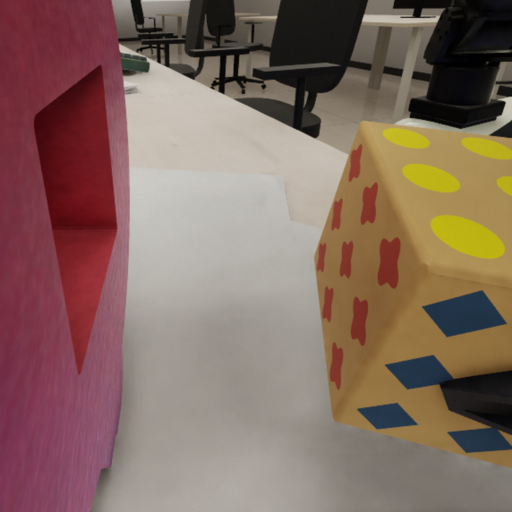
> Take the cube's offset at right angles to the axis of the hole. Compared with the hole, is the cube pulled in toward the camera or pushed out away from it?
Pushed out

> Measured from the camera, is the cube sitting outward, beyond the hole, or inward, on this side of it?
Outward

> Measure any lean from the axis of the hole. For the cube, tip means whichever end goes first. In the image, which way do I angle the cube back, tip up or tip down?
Tip down

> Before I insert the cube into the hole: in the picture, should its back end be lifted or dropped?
Lifted

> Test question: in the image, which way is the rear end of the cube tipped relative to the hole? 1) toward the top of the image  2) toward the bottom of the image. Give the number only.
2

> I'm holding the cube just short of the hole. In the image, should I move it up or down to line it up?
up

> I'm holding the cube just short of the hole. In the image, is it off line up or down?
down

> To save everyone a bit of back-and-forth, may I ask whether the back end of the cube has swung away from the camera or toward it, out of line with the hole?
Toward

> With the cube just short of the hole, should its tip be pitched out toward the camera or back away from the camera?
Out toward the camera
